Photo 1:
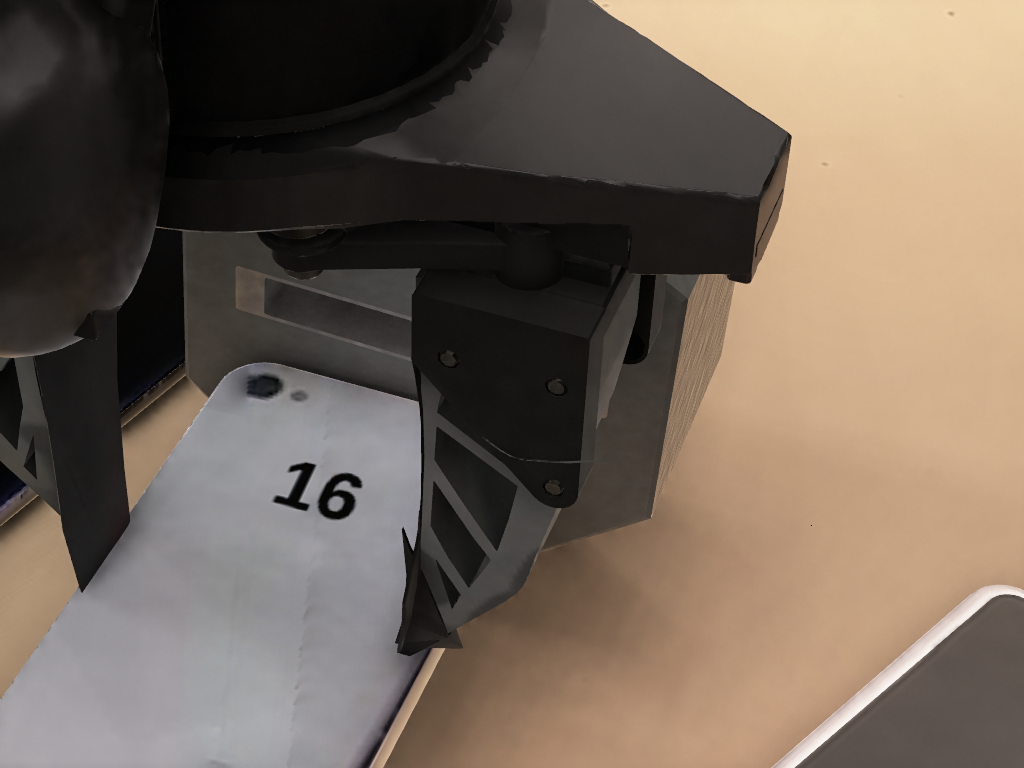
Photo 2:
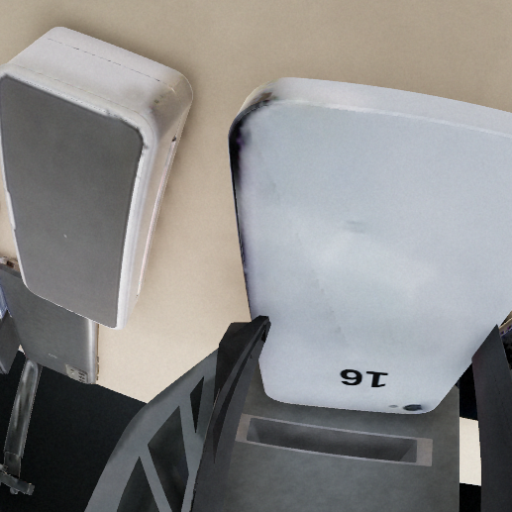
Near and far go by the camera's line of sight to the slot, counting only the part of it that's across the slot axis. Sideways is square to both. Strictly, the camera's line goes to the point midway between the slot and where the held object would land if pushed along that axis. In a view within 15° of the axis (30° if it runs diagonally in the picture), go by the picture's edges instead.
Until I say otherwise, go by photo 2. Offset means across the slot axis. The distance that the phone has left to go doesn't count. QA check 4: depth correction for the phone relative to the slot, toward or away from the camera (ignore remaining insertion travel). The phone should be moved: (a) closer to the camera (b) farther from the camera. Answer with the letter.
a
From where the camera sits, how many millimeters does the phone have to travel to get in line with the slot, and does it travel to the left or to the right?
2.6 mm, to the left
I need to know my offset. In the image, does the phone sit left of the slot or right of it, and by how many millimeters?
Right of it, 2.6 mm
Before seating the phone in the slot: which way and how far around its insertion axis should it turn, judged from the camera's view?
clockwise 3°
